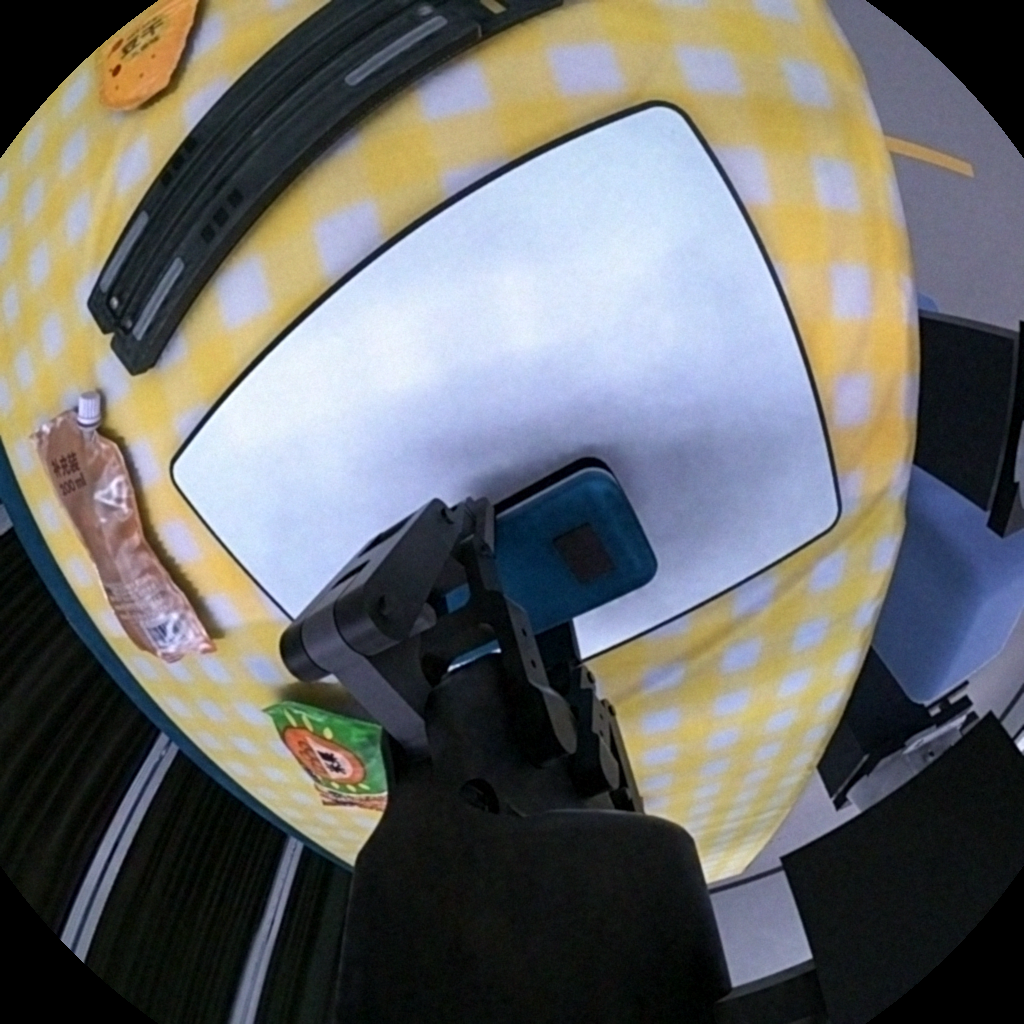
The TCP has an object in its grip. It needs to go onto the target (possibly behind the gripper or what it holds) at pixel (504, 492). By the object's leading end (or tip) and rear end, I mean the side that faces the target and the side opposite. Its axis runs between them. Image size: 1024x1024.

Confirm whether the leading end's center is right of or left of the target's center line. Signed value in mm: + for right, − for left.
4.5
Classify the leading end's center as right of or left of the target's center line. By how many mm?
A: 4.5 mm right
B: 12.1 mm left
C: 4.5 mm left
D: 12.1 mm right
A
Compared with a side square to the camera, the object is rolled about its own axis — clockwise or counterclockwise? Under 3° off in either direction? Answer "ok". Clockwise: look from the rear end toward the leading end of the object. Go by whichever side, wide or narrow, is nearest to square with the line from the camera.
Counterclockwise
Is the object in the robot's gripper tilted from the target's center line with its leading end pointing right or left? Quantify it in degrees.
1° right
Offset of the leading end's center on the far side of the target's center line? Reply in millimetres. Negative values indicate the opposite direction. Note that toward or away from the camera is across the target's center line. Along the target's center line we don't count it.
26.5
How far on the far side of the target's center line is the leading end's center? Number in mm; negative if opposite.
26.5
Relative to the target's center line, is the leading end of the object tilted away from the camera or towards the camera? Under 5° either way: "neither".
neither
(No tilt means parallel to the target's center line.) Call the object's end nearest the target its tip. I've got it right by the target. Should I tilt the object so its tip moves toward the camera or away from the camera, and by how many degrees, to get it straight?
Tip away from the camera, 2°
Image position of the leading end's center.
(512, 558)
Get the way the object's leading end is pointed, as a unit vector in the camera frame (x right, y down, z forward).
[0.03, -0.49, 0.87]
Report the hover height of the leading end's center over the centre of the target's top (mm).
11.1
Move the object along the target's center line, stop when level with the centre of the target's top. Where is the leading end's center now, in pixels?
(512, 545)
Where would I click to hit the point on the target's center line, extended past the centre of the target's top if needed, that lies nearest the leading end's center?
(503, 503)
